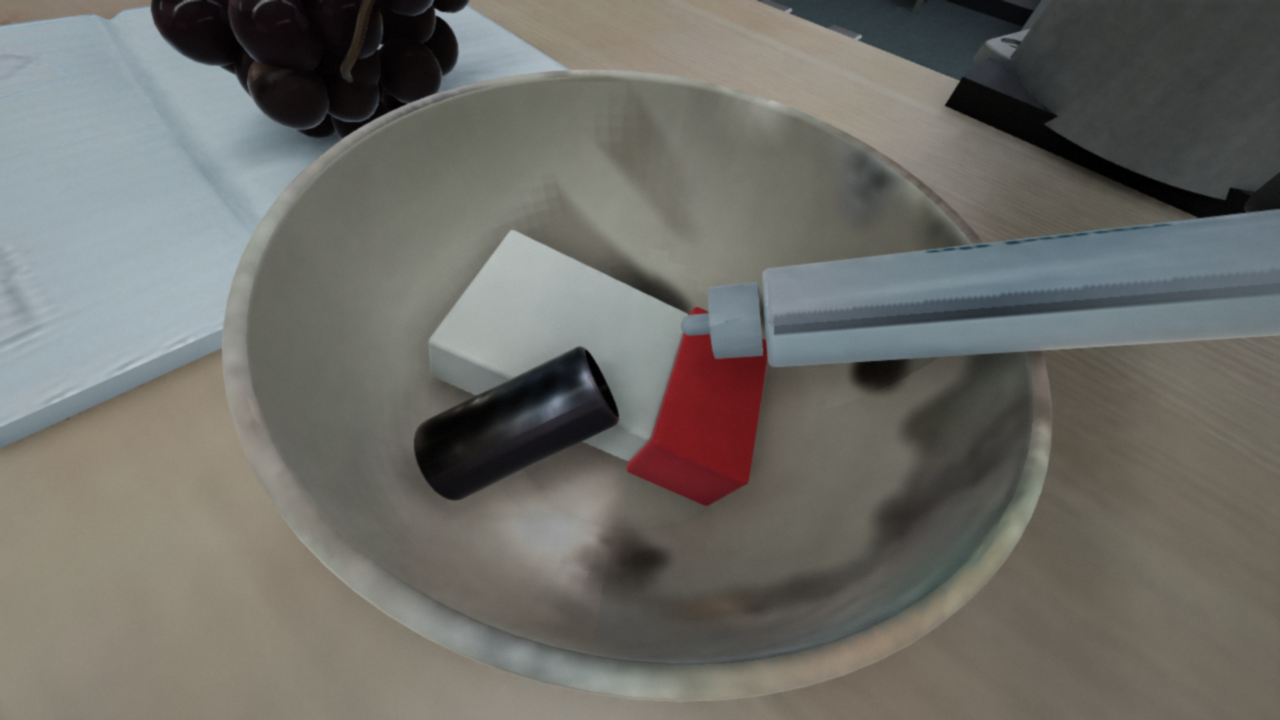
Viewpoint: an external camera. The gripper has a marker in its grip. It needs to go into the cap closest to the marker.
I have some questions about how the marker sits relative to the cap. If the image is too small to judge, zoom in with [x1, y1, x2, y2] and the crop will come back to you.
[470, 90, 1030, 650]
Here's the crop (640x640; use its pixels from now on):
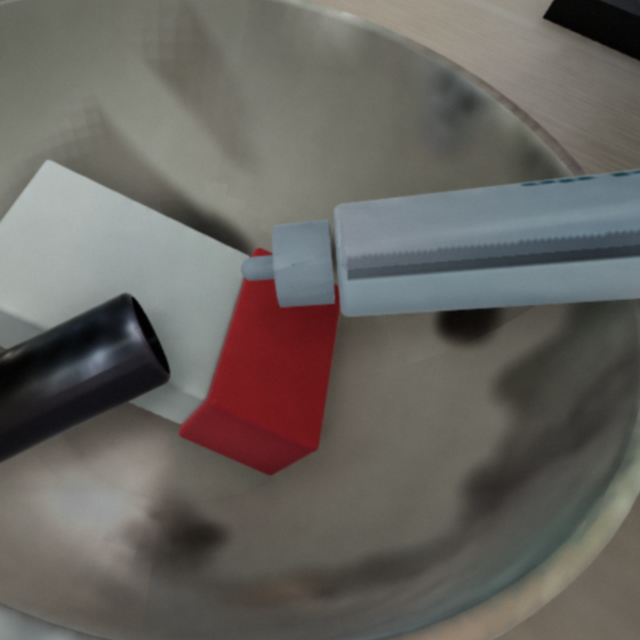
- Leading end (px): (240, 269)
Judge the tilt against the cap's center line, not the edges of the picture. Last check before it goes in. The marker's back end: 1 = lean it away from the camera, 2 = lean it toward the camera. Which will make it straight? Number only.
1
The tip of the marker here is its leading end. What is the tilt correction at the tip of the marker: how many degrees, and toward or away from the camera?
15° toward the camera
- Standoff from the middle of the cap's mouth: 15.9 mm
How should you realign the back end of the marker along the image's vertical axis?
Tilt it up
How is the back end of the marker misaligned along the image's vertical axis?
Tilted down
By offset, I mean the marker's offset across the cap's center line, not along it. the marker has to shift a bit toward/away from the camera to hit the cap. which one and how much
away, 4.1 mm
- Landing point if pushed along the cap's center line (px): (139, 319)
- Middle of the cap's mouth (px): (150, 334)
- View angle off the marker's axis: 80°
